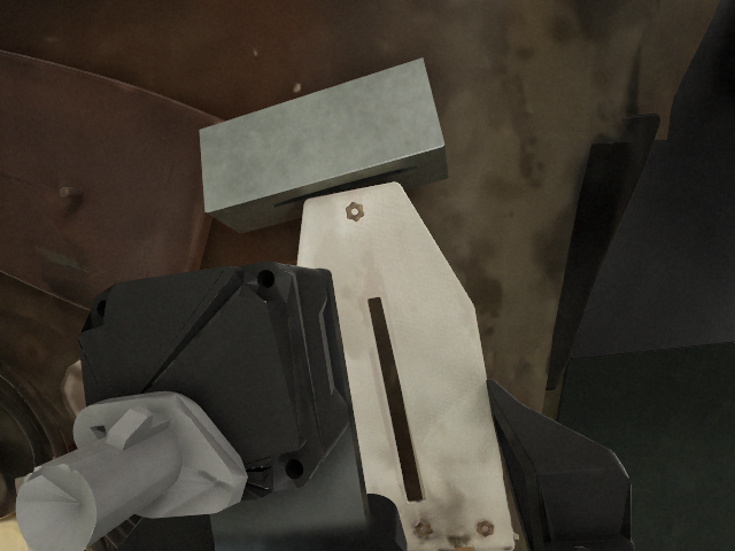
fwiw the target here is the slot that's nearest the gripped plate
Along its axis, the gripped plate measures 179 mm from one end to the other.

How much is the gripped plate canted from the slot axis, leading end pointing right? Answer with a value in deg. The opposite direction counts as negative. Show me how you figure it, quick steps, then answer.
Leading end at (348, 189)
50 mm back along its center line: (374, 309)
If it were straight, that would be at (369, 310)
The difference has a component of 5.7 px right
At about 2.56 px/mm, that's 5.7 / 2.56 = 2.2 mm
Its rear end leans asin(2.2 / 50) = 3° that way, so its leading end points left
Answer: -3
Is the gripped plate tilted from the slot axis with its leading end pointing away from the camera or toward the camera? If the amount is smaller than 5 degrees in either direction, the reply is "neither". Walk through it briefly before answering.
If it were straight, the gripped plate would be seen about 62° from end-on
It's seen about 85° from end-on
Its rear end leans 85 - 62 = 23° away from the camera, so its leading end points toward the camera
Answer: toward
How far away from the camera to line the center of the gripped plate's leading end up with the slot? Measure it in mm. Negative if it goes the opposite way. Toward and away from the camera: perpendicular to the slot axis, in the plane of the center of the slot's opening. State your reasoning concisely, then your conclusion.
Leading end at (348, 189), slot at (341, 186)
Gap along the axis ≈ 1.8 mm
Pushed straight in, it lands at (347, 185)
Its miss has a component of 0.3 px toward the camera
Scale that way ≈ 1.2 px/mm
Offset = 0.3 / 1.2 = 0.2 mm
Answer: 0.2
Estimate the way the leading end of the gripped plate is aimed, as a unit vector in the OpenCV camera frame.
[-0.21, -0.97, -0.11]
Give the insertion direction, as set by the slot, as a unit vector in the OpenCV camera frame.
[-0.17, -0.95, 0.27]
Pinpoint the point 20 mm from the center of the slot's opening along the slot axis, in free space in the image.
(349, 232)
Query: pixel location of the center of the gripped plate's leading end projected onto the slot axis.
(342, 190)
